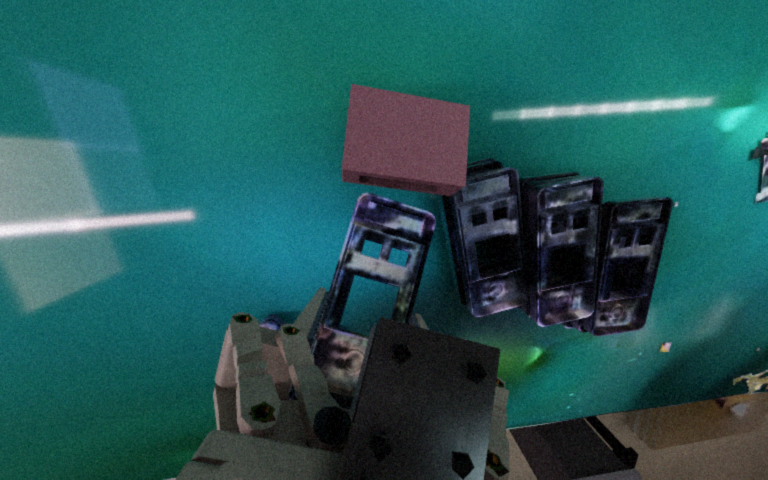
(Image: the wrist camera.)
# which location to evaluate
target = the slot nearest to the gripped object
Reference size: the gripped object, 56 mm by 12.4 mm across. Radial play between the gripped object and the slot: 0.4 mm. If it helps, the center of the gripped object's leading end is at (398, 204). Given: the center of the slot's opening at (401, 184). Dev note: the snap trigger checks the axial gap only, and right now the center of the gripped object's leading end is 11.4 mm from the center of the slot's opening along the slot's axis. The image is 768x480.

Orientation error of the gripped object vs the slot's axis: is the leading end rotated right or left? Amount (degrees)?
11° right

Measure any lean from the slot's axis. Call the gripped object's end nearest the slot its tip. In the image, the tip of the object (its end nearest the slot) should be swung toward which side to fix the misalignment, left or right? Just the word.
left

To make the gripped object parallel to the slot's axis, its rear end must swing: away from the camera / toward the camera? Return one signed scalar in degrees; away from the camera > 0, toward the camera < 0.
1

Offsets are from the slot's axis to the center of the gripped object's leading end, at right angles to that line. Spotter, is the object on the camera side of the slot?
No

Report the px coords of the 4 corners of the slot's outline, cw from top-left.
(359, 175), (445, 186), (438, 192), (358, 181)

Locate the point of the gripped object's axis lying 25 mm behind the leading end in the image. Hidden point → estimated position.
(388, 238)

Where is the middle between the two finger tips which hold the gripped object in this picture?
(366, 313)

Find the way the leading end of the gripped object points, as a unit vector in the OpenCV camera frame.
[0.27, -0.95, 0.12]

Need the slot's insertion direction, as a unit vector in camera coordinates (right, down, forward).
[0.09, -0.99, 0.12]

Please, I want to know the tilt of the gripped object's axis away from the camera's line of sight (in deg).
75

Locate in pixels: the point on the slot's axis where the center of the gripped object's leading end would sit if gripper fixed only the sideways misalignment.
(399, 200)

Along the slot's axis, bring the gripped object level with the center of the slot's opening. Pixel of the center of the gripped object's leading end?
(399, 188)
